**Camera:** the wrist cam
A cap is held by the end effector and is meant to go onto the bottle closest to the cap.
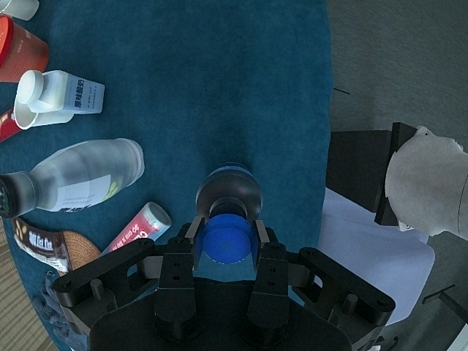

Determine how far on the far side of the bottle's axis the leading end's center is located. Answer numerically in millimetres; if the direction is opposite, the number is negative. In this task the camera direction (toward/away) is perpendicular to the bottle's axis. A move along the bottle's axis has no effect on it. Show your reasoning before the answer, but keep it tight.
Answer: Leading end at (227, 234), bottle at (228, 220)
Gap along the axis ≈ 7.9 mm
Pushed straight on, it lands at (227, 229)
Its miss has a component of 8.6 px further from the camera
Scale that way ≈ 1.26 px/mm
Offset = 8.6 / 1.26 = 6.8 mm
Final answer: 6.8
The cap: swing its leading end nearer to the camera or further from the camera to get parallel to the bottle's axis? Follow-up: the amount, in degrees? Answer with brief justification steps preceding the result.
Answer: If it were straight, the cap would be seen about 25° from end-on
It's seen about 32° from end-on
Its back end leans 32 - 25 = 7° further from the camera, so its leading end points nearer to the camera
Final answer: 7 degrees further
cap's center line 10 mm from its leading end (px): (227, 242)
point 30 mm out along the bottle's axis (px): (227, 239)
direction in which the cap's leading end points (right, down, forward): [0.00, -0.29, 0.96]
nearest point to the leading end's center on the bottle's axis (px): (227, 225)
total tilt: 7 degrees
